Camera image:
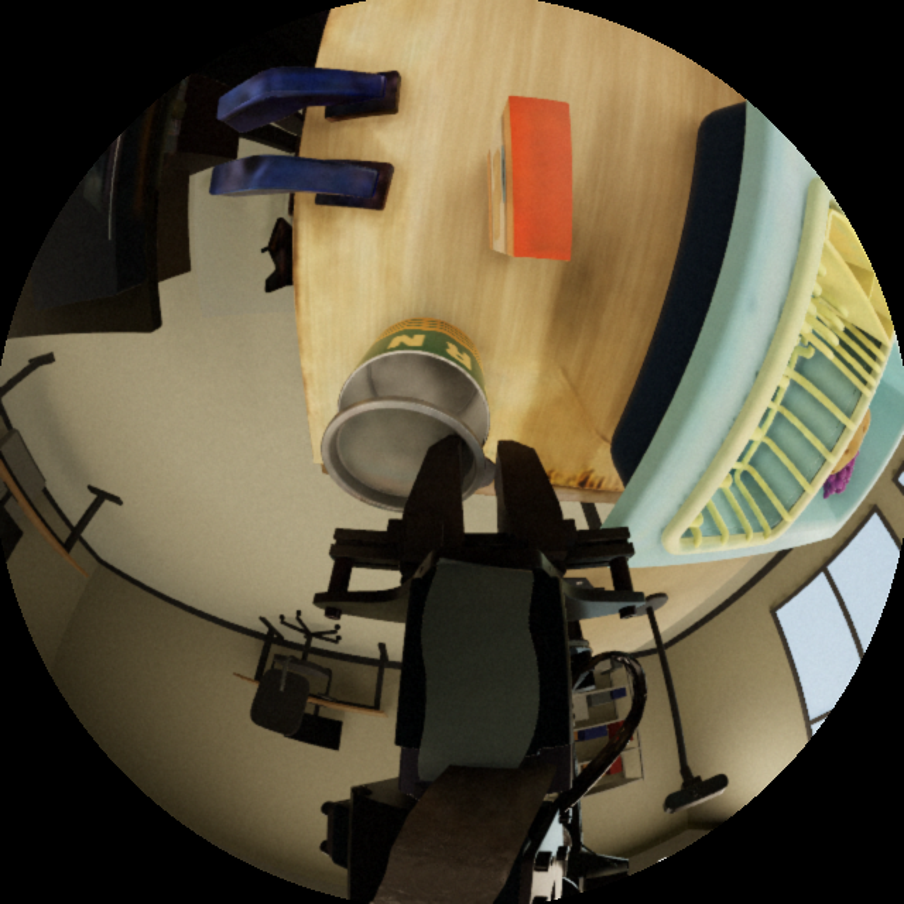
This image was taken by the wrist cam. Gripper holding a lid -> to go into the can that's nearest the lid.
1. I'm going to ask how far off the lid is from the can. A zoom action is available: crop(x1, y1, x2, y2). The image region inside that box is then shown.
crop(220, 250, 530, 560)
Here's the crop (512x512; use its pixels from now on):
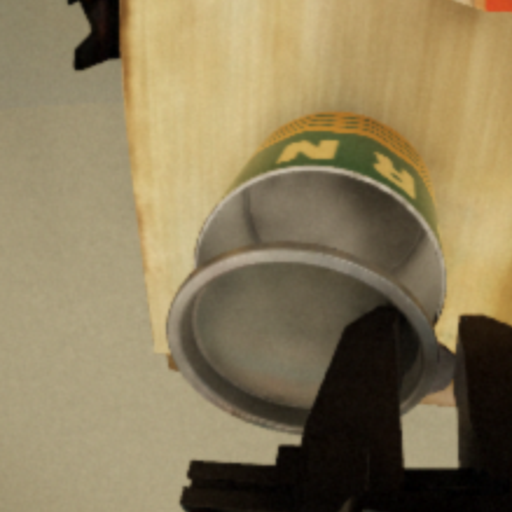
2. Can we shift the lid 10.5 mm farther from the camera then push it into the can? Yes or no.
No. That move goes the wrong way. Swing the lid's rear end 8° closer to the camera, pivoting on its leading end. Shift the lid 10.5 mm closer to the camera. Then push it straight in.
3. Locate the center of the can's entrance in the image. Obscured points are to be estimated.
(316, 287)
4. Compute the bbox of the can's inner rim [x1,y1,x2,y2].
[199, 170, 441, 379]
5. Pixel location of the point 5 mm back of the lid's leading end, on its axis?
(300, 349)
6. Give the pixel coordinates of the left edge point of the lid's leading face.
(191, 311)
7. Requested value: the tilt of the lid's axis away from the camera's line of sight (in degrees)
47°
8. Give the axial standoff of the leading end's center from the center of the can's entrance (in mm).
6.4 mm
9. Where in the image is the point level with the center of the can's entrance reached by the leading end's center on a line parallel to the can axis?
(306, 319)
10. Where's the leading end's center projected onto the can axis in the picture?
(313, 302)
